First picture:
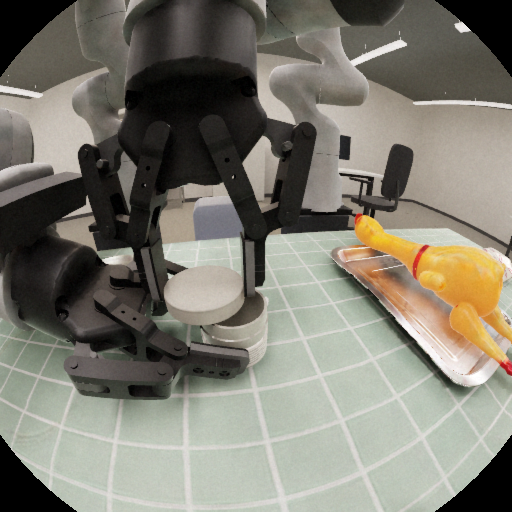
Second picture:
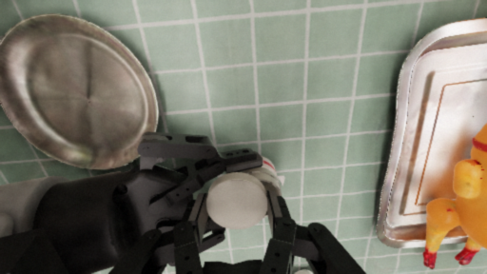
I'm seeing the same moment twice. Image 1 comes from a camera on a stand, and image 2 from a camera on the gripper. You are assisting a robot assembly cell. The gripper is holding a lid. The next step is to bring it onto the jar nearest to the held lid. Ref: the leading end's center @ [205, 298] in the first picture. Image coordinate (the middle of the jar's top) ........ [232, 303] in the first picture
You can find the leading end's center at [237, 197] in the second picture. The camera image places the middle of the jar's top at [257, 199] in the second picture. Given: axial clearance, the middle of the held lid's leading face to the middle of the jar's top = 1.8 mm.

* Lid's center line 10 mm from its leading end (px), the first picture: [203, 286]
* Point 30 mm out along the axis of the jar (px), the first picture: [229, 263]
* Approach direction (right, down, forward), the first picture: [-0.01, 0.89, 0.45]
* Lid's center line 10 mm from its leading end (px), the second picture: [237, 205]
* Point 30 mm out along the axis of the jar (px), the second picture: [260, 225]
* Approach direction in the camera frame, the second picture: [-0.02, -0.38, 0.92]
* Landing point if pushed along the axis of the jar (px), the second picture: [237, 196]
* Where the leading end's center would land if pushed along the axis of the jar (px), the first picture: [205, 300]

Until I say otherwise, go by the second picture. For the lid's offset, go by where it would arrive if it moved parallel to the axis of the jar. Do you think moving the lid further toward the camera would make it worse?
Yes

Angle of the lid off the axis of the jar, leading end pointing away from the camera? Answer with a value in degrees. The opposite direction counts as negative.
+1.3

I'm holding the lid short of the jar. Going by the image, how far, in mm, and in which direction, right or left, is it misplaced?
18.0 mm, left

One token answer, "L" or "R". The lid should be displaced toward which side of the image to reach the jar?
R
